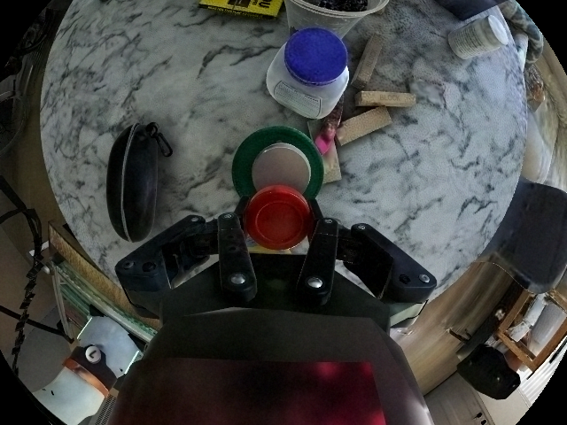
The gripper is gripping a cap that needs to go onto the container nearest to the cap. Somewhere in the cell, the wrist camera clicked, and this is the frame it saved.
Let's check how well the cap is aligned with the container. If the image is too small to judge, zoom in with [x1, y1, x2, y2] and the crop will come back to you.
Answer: [190, 120, 370, 300]
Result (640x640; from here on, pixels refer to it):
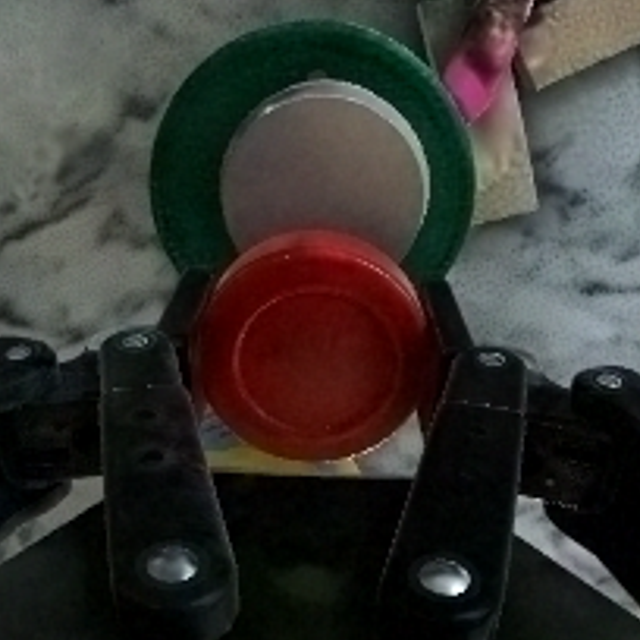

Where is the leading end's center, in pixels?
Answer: (314, 335)

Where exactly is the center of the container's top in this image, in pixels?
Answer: (323, 198)

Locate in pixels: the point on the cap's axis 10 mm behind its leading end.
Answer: (313, 356)

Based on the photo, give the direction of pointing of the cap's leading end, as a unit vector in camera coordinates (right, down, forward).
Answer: [0.00, -0.39, 0.92]

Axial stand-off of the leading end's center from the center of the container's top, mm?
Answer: Hard to tell from nearly end-on: roughly 0 to 7 mm. A side view would settle it.

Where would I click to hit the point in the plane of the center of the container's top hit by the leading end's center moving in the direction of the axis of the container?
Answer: (314, 332)

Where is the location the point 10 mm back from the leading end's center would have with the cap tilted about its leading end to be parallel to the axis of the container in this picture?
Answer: (313, 352)

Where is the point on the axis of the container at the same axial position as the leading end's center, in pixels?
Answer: (323, 200)

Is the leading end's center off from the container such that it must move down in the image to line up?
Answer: No

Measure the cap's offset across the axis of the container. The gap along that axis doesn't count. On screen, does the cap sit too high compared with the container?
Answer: No

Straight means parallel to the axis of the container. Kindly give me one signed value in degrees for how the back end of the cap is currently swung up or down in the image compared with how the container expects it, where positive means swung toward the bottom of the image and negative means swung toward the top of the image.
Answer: +5°

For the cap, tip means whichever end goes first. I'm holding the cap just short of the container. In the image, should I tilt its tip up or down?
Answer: Down

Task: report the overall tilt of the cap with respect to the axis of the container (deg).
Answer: 5°

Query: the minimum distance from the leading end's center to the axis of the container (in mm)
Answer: 27 mm
